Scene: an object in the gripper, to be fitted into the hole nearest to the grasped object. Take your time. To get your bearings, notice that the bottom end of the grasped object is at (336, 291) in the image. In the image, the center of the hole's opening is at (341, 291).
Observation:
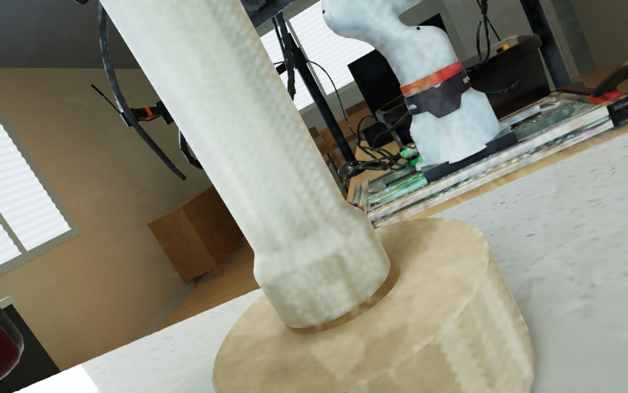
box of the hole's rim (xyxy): [284, 256, 400, 334]
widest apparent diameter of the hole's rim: 130 px
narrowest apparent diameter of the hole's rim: 52 px
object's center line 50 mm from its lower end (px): (260, 156)
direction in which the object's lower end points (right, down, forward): [0.48, 0.86, 0.16]
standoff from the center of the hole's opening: 2 mm
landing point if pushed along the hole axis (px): (339, 296)
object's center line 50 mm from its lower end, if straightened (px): (261, 155)
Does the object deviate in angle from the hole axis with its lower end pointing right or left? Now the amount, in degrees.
right, 1°
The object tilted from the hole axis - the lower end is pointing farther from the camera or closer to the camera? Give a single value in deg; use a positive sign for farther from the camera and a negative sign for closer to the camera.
-1
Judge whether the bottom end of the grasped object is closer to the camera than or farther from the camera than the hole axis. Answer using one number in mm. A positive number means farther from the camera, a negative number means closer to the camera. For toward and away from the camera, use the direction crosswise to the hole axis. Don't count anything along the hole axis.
-3
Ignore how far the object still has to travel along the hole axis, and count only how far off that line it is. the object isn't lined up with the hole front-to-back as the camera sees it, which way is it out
forward, toward the camera
